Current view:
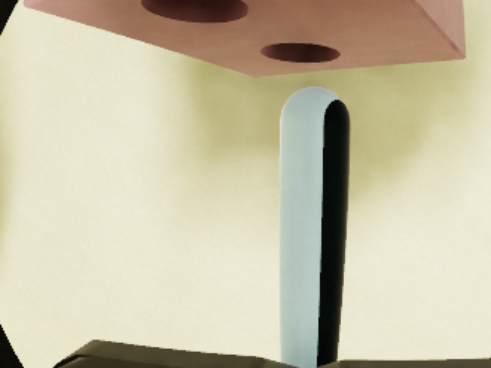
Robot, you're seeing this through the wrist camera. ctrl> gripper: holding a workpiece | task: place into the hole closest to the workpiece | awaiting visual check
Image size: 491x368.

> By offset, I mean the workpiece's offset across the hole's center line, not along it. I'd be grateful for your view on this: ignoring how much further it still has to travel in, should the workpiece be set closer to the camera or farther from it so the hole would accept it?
farther
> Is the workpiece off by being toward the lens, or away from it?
Toward the lens, 3.2 mm.
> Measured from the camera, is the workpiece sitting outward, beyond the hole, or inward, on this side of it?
Inward
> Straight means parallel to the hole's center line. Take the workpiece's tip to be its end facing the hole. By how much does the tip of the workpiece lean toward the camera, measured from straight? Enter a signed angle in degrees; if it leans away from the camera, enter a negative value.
-5°
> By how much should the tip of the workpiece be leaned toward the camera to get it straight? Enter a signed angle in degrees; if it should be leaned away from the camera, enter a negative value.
5°
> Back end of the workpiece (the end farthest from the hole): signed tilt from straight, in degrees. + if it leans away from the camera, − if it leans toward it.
-5°
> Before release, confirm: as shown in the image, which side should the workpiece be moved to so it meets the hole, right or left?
Left
